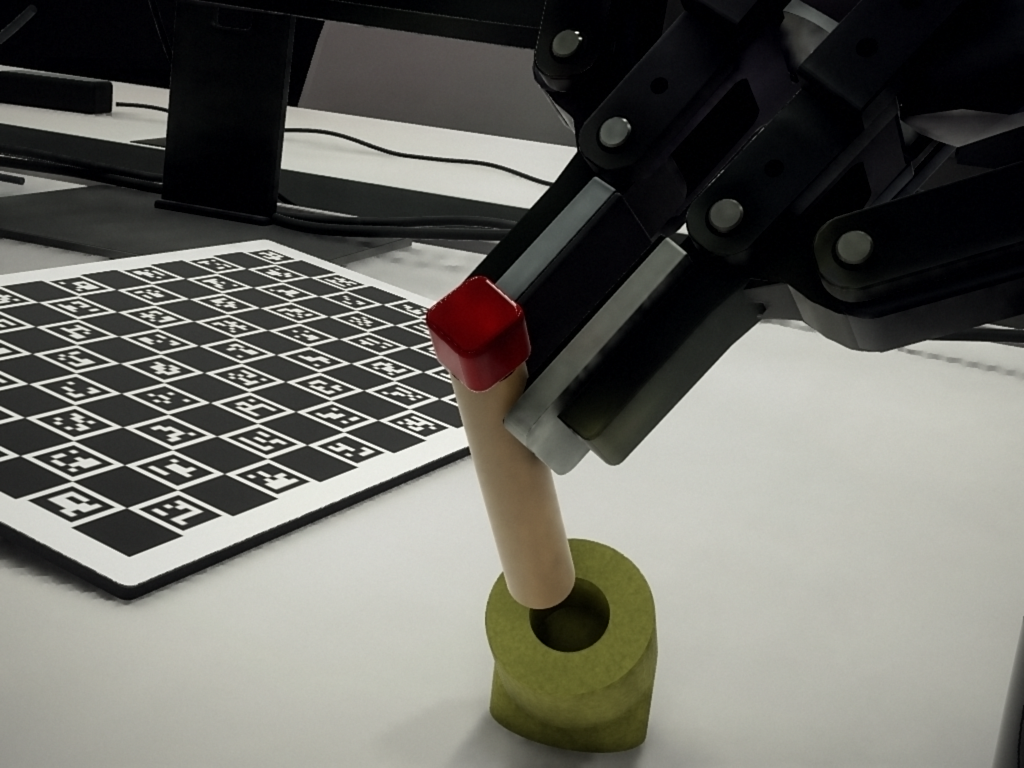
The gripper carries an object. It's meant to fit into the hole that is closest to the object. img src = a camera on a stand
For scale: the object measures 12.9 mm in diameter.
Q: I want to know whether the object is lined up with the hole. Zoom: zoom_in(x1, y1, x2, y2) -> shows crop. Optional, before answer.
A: zoom_in(420, 430, 720, 730)
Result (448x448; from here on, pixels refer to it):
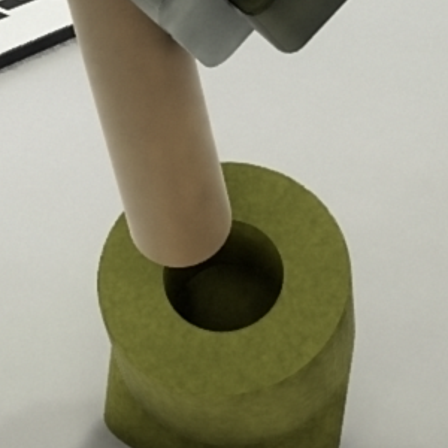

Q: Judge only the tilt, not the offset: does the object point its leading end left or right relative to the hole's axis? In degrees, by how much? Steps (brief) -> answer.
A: Leading end at [180, 219]
50 mm back along its center line: [128, 16]
If it were straight, that would be at [134, 18]
The difference has a component of 5.9 px left
At about 9.49 px/mm, that's 5.9 / 9.49 = 0.6 mm
Its tail end leans asin(0.6 / 50) = 1° that way, so its leading end points right
Answer: 1° right

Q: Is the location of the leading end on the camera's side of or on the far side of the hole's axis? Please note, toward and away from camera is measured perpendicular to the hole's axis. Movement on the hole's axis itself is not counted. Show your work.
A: Leading end at [180, 219], hole at [223, 274]
Gap along the axis ≈ 22.9 mm
Pushed straight in, it lands at [196, 291]
Its miss has a component of 11.3 px towards the camera
Scale that way ≈ 6.91 px/mm
Offset = 11.3 / 6.91 = 1.6 mm
Answer: Camera's side

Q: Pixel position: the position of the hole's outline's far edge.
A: [211, 220]

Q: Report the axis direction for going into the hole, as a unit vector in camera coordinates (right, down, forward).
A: [0.11, 0.54, 0.84]

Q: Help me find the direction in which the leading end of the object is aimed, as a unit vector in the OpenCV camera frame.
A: [0.13, 0.54, 0.83]

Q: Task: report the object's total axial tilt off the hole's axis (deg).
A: 1
